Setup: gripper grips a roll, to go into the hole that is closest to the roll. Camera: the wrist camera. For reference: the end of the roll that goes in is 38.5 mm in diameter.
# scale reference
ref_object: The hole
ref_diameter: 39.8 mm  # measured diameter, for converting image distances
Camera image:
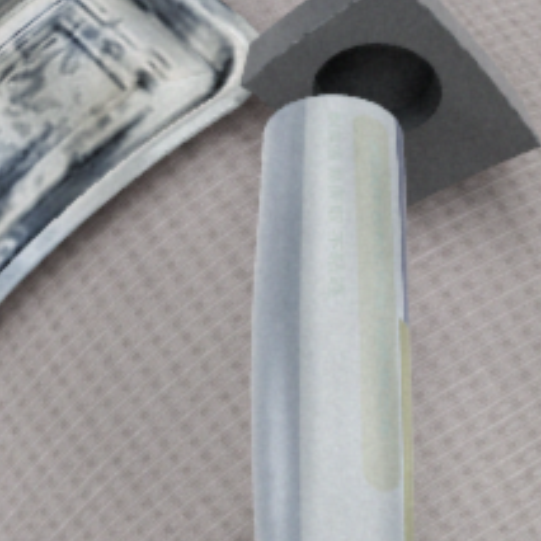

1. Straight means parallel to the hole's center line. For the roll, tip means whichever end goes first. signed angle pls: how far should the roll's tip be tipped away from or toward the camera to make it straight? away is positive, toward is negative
+13.7°
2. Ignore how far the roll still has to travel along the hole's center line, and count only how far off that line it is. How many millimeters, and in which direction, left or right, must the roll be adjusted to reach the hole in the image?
13.9 mm, right
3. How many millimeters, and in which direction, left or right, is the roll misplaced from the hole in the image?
13.9 mm, left
